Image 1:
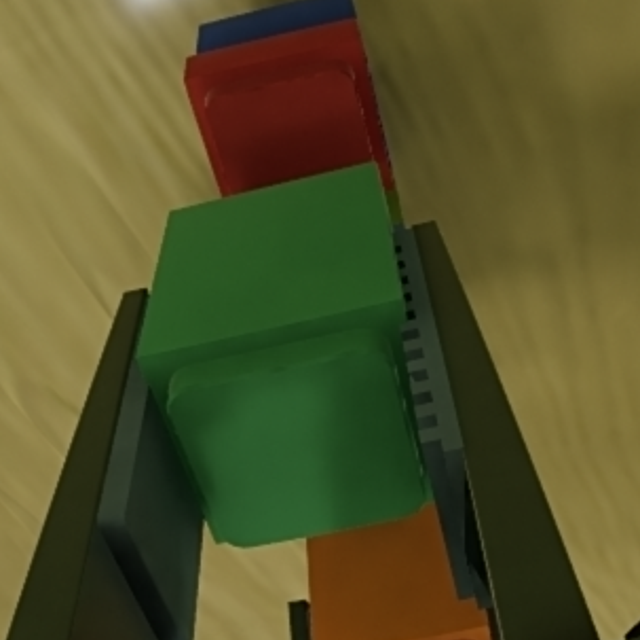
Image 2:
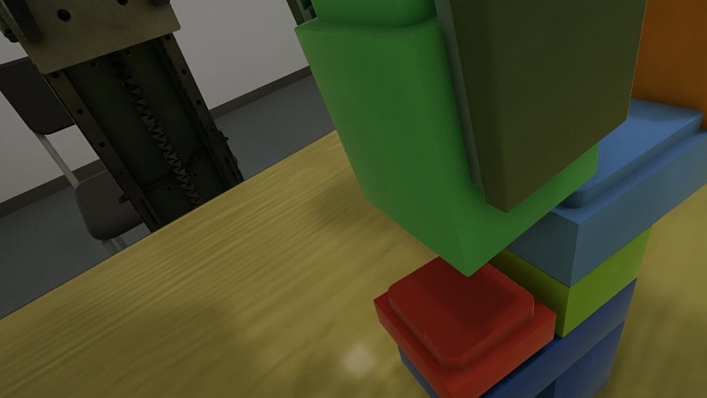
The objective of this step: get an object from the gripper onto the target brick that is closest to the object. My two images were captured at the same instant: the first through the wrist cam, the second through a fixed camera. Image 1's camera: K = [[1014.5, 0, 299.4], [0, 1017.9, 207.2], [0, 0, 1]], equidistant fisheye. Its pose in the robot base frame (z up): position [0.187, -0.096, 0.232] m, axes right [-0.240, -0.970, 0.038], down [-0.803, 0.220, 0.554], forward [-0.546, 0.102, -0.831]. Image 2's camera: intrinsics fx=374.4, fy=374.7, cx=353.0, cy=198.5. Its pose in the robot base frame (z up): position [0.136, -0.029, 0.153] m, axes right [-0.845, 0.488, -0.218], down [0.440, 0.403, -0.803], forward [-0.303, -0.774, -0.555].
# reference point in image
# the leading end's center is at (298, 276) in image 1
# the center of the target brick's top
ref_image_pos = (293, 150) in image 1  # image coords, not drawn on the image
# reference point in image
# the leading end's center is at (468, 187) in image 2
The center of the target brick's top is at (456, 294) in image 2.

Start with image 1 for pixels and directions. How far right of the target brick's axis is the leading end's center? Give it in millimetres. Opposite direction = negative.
0
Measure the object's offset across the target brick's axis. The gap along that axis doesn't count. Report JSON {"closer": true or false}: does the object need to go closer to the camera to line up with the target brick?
{"closer": true}
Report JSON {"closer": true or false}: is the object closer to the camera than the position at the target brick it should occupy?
{"closer": false}
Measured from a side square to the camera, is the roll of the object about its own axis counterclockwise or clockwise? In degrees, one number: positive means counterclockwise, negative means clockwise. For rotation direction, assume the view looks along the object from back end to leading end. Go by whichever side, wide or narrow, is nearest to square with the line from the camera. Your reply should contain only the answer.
+14
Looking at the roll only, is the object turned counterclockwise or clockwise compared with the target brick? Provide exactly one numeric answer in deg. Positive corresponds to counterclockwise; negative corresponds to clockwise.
+1
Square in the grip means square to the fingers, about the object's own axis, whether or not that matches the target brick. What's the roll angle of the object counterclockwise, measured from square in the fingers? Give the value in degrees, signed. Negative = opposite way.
0
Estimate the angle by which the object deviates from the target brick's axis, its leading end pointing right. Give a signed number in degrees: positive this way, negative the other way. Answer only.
+1
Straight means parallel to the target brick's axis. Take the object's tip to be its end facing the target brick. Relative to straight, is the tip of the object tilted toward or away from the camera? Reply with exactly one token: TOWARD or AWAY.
AWAY
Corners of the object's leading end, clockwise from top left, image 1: (168, 210), (376, 160), (419, 336), (229, 379)
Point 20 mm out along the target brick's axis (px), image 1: (297, 213)
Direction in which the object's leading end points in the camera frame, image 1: [-0.01, -0.44, 0.90]
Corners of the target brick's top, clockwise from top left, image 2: (381, 289), (459, 241), (542, 299), (450, 366)
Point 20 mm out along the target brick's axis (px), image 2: (450, 233)
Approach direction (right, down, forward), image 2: [0.22, 0.80, 0.56]
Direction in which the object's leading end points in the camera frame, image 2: [0.33, 0.74, 0.59]
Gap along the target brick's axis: 30 mm
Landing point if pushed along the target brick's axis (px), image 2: (474, 287)
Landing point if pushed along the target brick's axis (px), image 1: (292, 173)
